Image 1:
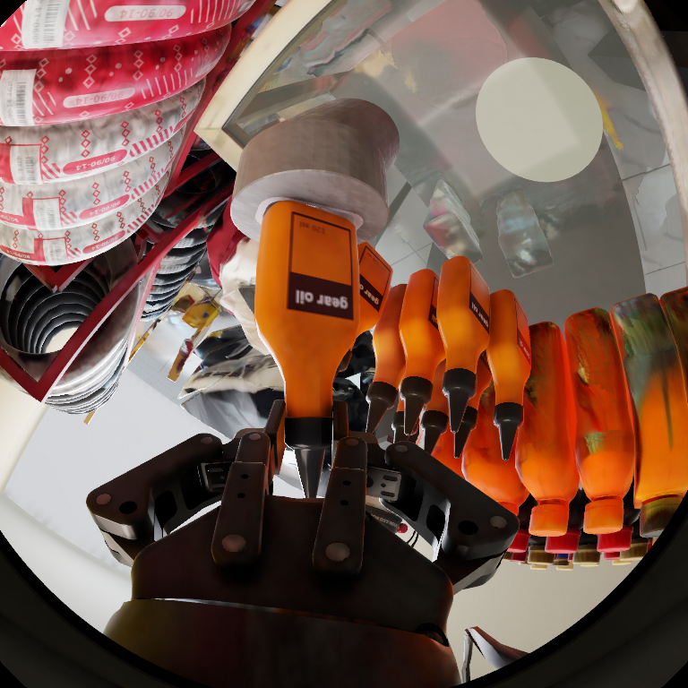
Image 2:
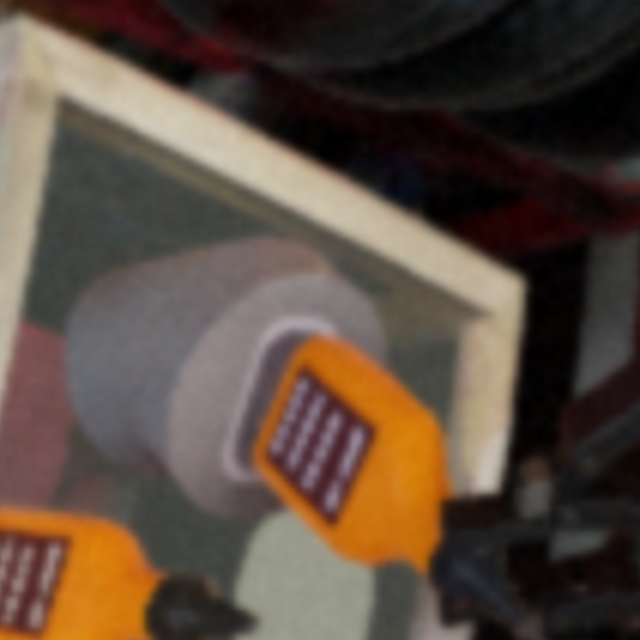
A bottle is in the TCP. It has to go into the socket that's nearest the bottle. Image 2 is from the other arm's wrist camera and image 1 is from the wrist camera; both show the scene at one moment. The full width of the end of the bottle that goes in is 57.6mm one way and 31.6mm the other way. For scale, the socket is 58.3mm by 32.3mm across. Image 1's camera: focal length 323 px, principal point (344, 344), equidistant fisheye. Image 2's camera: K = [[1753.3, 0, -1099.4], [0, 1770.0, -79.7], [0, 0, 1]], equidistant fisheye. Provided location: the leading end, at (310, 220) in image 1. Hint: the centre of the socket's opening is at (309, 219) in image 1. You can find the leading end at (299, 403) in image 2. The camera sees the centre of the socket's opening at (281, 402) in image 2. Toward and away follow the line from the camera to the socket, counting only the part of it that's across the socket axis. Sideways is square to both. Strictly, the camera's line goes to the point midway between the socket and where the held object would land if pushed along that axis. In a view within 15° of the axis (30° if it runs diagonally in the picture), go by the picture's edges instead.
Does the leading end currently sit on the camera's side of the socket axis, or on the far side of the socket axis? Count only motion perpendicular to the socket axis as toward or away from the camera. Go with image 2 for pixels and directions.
Far side
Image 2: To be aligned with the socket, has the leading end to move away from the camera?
No
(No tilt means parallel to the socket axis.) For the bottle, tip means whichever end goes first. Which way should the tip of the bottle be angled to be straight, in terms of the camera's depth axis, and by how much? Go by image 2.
Away from the camera, 3°
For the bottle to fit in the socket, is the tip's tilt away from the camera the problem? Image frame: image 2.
No
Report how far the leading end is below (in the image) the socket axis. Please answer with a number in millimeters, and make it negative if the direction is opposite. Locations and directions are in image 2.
-5
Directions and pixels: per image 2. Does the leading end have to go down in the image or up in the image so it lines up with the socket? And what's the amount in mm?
5 mm down
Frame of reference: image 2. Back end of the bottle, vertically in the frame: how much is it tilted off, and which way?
3°, up
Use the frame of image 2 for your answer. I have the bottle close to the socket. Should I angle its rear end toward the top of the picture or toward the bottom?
Bottom
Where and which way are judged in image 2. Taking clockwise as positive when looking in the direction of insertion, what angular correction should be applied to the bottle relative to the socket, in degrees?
-7°
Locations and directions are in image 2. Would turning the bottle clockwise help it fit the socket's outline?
No.
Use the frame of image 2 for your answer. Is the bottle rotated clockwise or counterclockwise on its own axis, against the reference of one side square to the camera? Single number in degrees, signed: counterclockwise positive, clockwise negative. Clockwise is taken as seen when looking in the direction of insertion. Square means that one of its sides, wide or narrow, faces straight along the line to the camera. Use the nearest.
22
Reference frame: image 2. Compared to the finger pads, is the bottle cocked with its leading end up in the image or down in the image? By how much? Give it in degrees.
3° up
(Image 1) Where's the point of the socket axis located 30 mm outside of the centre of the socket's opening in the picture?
(307, 262)
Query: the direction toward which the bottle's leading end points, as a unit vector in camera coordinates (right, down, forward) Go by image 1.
[-0.02, -0.97, 0.23]
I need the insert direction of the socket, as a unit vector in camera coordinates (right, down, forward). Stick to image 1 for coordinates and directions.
[0.00, -0.99, 0.15]
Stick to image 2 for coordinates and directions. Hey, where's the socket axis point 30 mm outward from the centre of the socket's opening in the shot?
(312, 438)
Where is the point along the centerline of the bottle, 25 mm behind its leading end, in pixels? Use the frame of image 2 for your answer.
(330, 433)
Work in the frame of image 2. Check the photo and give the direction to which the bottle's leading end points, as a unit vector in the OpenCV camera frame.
[0.20, -0.19, 0.96]
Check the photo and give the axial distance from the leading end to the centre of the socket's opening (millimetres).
4
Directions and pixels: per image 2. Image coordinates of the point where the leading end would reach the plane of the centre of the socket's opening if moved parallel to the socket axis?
(295, 398)
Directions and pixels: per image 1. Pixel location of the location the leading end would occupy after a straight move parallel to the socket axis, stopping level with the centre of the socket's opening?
(310, 214)
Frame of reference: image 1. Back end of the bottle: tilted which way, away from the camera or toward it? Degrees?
Toward the camera, 5°
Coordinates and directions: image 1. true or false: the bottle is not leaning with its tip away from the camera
false
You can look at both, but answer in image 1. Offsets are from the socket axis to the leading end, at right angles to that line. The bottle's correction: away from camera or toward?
Away from the camera.
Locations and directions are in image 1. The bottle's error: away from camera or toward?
Toward the camera.
